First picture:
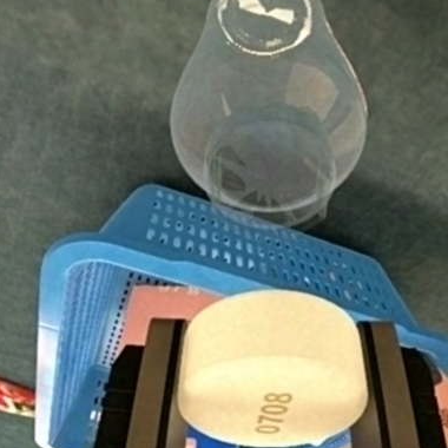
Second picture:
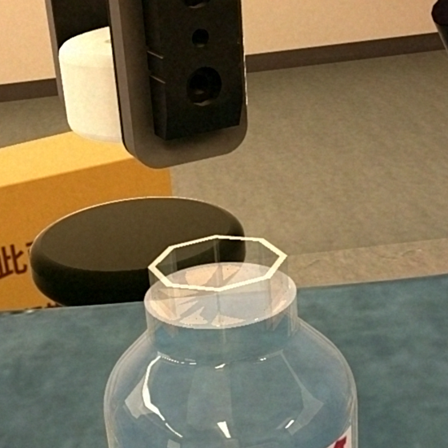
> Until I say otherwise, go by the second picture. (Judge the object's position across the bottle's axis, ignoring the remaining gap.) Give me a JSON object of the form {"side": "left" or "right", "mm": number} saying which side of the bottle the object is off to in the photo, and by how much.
{"side": "left", "mm": 10}

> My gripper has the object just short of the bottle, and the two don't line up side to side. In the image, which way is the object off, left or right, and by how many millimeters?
Left, 10 mm

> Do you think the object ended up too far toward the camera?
Yes
